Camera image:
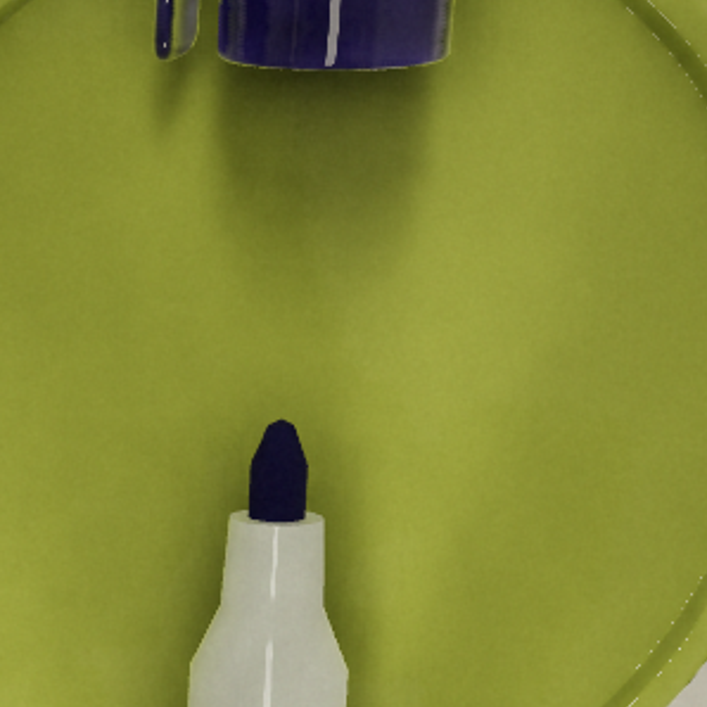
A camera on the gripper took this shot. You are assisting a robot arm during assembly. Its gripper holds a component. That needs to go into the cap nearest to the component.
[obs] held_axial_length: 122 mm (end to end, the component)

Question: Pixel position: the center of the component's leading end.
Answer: (281, 418)
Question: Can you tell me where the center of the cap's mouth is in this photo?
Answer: (332, 56)
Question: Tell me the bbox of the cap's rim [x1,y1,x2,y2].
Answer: [234, 45, 430, 68]
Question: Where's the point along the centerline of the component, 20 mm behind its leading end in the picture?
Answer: (268, 674)
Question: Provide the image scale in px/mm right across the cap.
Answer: 14.9
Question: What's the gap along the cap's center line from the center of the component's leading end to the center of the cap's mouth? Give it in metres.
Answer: 0.0261 m
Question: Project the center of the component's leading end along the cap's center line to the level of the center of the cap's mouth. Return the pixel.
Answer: (301, 49)
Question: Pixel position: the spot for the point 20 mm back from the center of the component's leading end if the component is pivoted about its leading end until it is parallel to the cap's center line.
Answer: (268, 662)
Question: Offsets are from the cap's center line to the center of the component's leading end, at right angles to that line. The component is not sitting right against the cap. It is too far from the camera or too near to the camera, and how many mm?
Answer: Too far from the camera, by 3.9 mm.
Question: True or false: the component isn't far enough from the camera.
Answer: False
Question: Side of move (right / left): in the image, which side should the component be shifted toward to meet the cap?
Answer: Right
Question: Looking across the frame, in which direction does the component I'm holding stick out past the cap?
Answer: To the left.
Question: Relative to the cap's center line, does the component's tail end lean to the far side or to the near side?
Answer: near side
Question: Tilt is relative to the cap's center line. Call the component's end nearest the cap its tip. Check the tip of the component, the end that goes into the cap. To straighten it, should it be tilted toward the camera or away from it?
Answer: Toward the camera
